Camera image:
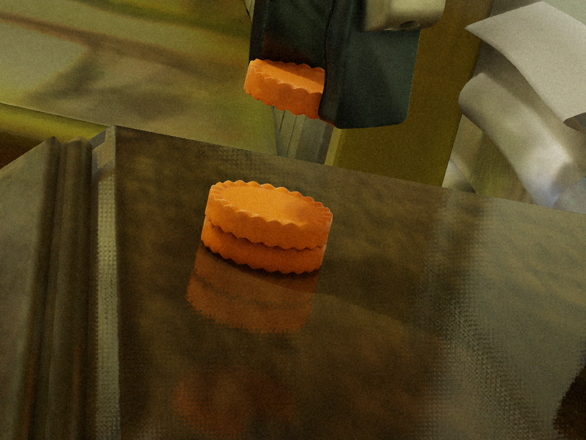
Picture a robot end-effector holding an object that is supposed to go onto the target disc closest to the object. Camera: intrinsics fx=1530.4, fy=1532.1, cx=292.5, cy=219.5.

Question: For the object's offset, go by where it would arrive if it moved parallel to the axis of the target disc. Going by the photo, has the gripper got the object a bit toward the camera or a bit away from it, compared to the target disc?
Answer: A bit away from the camera, 6 mm.

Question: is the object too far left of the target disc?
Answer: no

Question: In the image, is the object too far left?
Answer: No

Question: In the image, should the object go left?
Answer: Yes
